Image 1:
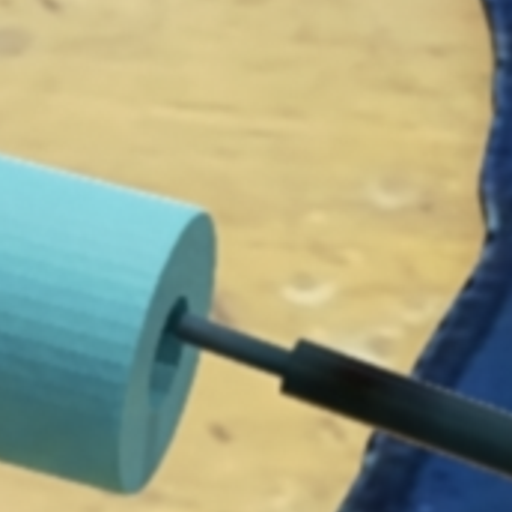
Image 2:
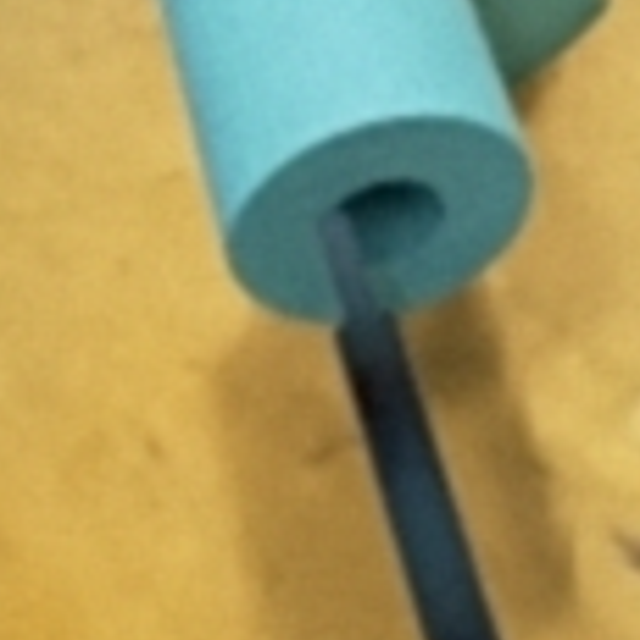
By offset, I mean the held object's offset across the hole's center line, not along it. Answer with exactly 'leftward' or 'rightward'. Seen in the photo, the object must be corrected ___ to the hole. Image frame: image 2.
rightward

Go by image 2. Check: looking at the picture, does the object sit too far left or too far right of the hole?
Too far left

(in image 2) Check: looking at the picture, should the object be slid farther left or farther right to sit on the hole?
Farther right

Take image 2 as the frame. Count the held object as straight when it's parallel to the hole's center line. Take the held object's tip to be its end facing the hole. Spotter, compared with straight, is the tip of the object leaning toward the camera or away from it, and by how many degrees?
Toward the camera, 5°

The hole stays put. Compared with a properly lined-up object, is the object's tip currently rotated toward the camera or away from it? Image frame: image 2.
The tip is rotated 5° toward the camera.

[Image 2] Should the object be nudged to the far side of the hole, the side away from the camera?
Yes

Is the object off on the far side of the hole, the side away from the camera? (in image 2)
No

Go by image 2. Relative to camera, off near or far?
Near
